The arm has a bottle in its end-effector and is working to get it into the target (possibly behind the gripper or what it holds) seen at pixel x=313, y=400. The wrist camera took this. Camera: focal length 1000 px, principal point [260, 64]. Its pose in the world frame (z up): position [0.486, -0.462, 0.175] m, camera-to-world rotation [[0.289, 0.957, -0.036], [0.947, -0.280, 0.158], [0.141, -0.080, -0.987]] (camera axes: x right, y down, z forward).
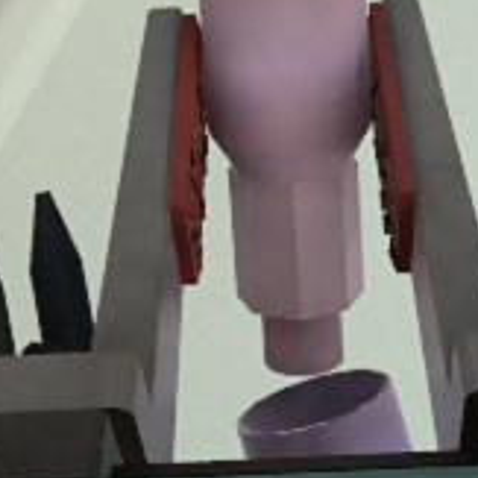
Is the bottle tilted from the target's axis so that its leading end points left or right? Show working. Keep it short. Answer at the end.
Leading end at [304, 357]
50 mm back along its center line: [285, 55]
If it were straight, that would be at [215, 64]
The difference has a component of 67.1 px right
At about 6.26 px/mm, that's 67.1 / 6.26 = 10.7 mm
Its back end leans asin(10.7 / 50) = 12° that way, so its leading end points left
Answer: left
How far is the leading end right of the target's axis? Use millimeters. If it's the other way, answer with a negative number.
+0.5
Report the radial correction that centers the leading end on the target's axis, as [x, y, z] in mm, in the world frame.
[0.0, -1.1, 4.9]
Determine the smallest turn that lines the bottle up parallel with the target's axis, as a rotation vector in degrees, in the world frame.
[0, -14, 11]
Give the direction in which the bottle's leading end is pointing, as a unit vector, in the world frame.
[0.95, -0.19, -0.23]
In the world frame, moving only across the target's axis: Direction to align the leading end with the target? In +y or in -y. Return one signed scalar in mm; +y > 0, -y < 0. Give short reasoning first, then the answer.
Move right ≈ -0.5 mm, along [0.00, 0.99, 0.11]
Move away from the camera ≈ -5.0 mm, along [0.00, 0.11, -0.99]
y: -0.5 × 0.99 + -5.0 × 0.11 = -1.0 mm
Answer: -1.0
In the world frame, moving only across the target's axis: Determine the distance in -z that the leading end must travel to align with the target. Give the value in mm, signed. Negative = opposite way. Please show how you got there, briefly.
Move right ≈ -0.5 mm, along [0.00, 0.99, 0.11]
Move away from the camera ≈ -5.0 mm, along [0.00, 0.11, -0.99]
z: -0.5 × 0.11 + -5.0 × -0.99 = 4.9 mm
Answer: -4.9
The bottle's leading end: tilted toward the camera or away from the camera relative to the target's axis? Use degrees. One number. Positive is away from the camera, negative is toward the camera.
+13
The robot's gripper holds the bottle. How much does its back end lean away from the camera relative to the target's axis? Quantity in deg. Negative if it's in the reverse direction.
-13
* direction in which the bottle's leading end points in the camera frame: [0.06, 0.98, 0.17]
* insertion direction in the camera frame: [0.29, 0.96, -0.04]
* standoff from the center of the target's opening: 5.6 mm
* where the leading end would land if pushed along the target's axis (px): [314, 391]
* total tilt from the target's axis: 18°
